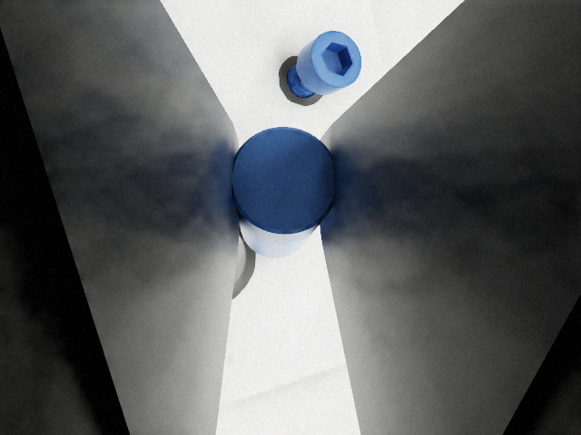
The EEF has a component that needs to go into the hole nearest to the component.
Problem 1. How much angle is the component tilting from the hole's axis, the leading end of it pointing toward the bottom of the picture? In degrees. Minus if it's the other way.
5.7
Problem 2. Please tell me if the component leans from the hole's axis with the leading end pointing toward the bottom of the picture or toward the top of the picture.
Down
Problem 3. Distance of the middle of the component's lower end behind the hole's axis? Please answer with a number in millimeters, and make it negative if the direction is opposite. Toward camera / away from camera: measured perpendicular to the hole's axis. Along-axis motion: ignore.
13.7
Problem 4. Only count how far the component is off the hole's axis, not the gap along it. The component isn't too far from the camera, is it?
Yes, it is.
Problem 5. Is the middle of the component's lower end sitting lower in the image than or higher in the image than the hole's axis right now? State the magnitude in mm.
Higher, 7.5 mm
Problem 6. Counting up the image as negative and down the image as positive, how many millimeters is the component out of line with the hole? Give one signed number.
-7.5 mm
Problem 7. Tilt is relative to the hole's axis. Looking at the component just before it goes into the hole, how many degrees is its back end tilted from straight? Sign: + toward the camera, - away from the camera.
+20.2°
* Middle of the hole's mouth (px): (211, 257)
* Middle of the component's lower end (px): (275, 223)
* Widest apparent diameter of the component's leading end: 70 px
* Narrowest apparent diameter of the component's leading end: 68 px
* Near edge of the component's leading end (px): (240, 225)
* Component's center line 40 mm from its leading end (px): (282, 192)
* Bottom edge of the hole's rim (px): (211, 295)
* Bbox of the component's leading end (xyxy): [240, 189, 310, 258]
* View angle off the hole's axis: 15.7 degrees
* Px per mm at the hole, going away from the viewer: 4.3
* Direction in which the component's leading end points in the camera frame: [-0.05, 0.14, 0.99]
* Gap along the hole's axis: 5.6 mm
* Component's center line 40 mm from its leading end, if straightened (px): (364, 215)
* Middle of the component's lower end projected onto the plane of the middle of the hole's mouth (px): (266, 224)
